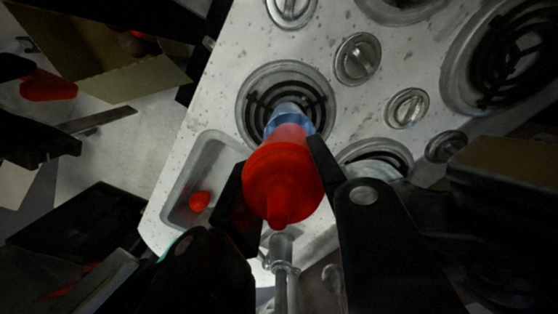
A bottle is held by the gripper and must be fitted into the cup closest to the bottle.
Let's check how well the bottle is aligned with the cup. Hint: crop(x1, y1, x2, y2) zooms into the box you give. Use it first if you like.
crop(120, 44, 390, 314)
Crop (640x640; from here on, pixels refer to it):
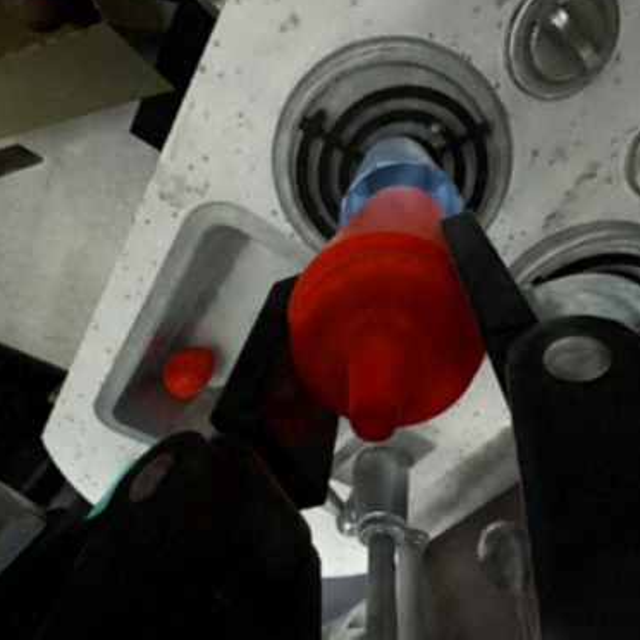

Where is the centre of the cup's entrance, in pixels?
(402, 223)

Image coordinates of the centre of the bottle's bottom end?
(400, 230)

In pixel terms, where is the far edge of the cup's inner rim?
(407, 275)

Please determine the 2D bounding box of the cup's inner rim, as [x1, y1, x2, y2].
[342, 163, 461, 274]

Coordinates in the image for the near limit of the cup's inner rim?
(395, 163)

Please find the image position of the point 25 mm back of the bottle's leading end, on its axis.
(398, 247)

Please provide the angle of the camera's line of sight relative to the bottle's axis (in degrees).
12

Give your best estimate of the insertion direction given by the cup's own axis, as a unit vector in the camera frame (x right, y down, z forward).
[0.01, -0.48, 0.87]

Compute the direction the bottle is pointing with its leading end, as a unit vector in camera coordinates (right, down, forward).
[0.09, -0.30, 0.95]

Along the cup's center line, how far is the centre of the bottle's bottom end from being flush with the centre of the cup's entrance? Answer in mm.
7.1 mm

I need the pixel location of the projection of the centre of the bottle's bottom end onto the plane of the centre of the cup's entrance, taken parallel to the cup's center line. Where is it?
(399, 223)

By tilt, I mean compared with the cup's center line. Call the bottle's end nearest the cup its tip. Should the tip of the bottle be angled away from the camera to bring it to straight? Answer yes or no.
no

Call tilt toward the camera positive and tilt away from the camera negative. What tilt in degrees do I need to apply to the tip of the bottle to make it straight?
+12°

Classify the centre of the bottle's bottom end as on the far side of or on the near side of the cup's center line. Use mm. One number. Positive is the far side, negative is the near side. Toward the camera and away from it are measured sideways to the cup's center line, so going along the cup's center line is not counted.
-0.2
